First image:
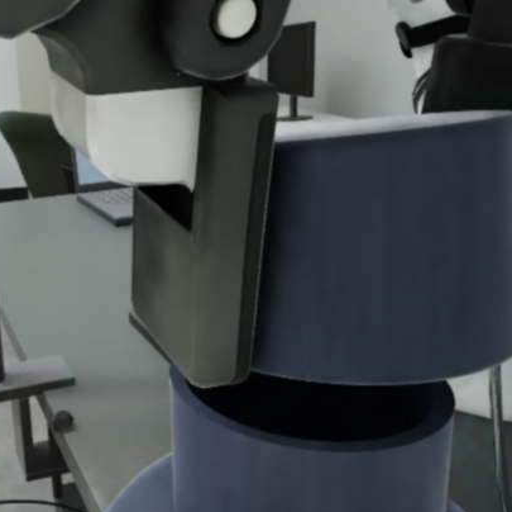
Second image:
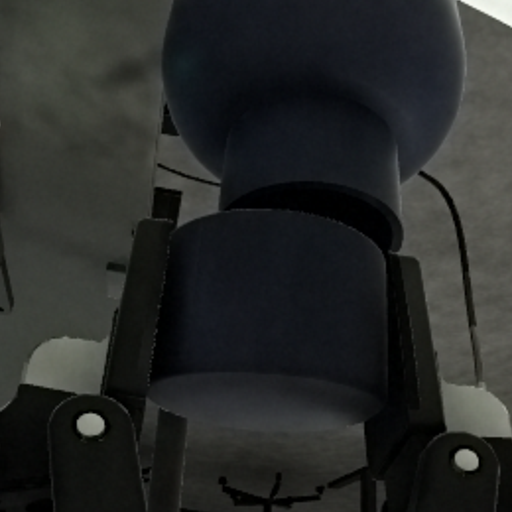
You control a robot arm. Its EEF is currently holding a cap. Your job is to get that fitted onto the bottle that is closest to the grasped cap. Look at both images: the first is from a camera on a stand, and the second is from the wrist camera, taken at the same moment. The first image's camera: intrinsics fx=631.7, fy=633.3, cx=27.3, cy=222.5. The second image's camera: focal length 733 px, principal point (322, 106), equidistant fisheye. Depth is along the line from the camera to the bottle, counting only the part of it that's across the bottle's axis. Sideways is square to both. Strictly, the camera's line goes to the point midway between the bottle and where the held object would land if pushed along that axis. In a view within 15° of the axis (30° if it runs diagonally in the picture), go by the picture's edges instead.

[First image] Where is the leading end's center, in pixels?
(339, 326)

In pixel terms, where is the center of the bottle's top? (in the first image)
(300, 374)

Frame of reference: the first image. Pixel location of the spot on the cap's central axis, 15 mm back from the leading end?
(333, 223)

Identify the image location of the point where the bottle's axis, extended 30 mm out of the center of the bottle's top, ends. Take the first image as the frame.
(305, 165)

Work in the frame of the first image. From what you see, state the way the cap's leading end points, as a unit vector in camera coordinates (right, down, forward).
[0.12, 0.98, 0.14]

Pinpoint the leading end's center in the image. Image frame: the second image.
(273, 262)

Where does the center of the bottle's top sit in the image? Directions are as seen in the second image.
(309, 239)

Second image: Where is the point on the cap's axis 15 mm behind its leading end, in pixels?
(268, 336)

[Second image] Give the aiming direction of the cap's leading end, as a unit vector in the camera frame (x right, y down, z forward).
[0.02, -0.79, 0.62]

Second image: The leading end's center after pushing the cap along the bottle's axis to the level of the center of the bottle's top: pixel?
(274, 236)

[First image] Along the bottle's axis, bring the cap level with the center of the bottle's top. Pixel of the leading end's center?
(337, 363)

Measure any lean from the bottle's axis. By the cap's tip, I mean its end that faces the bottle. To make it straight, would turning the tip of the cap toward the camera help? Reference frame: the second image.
No

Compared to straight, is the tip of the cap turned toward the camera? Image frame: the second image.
Yes

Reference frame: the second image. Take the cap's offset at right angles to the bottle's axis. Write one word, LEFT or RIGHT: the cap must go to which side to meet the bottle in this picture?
RIGHT

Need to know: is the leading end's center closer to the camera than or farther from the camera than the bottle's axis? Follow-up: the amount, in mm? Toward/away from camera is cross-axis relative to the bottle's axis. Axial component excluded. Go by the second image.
0.3 mm closer

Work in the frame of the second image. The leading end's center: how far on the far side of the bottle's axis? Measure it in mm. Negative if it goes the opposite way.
-0.3

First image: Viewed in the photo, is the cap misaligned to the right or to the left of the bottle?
Right

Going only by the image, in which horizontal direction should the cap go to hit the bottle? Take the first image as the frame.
Leftward
